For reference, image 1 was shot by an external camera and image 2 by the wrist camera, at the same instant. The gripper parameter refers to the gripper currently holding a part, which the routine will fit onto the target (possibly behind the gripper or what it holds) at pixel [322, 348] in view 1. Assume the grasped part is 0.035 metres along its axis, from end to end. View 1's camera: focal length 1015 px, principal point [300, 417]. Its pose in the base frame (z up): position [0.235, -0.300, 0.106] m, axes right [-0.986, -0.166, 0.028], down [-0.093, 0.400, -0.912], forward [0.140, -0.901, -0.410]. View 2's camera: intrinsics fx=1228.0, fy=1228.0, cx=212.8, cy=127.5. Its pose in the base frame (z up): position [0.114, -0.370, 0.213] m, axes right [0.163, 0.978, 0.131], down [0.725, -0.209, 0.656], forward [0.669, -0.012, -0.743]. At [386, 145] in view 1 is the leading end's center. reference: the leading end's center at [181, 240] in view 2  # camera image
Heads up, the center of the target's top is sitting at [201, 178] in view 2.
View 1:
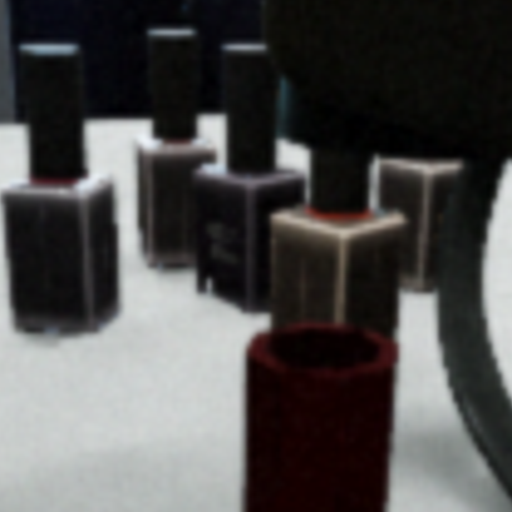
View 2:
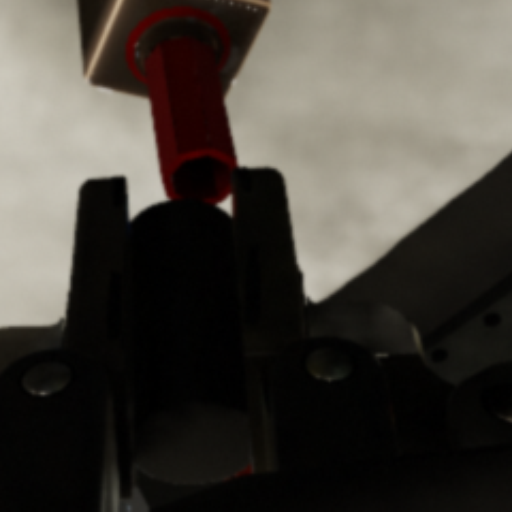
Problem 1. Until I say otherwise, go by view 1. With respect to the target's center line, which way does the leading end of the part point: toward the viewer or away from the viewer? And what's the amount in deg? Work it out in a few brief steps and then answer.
If it were straight, the part would be seen about 81° from end-on
It's seen about 84° from end-on
Its tail end leans 84 - 81 = 3° away from the viewer, so its leading end points toward the viewer
Answer: Toward, 3°
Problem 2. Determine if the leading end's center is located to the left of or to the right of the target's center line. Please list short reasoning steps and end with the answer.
Leading end at [386, 145], target at [322, 348]
Gap along the axis ≈ 15.3 mm
Pushed straight on, it lands at [375, 334]
Its miss has a component of 51.4 px to the right
Scale that way ≈ 12.24 px/mm
Offset = 51.4 / 12.24 = 4.2 mm
Answer: Right
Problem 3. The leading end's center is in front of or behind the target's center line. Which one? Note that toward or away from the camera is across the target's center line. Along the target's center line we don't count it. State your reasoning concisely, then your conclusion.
View 1: leading end at [386, 145], target at [322, 348]
View 2: leading end at [181, 240], target at [201, 178]
Let g be the gap along the axis, d the offset away from view 1's camera, and s the offset to the right in view 1
s ≈ 4.2 mm
In view 1 it looks 15.6 mm out along the axis: 0.94 g + 0.35 d - 0.01 s = 15.6
In view 2 it looks -4.4 mm across the axis (right is positive): -0.99 d - 0.15 s = -4.4
Solving: g = 15.2 mm, d = 3.8 mm
Answer: Behind
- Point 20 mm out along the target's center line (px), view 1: [333, 84]
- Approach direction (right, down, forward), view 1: [-0.03, 0.91, 0.41]
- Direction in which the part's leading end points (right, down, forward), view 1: [-0.07, 0.93, 0.36]
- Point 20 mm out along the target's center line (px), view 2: [219, 275]
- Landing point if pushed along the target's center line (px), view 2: [169, 167]
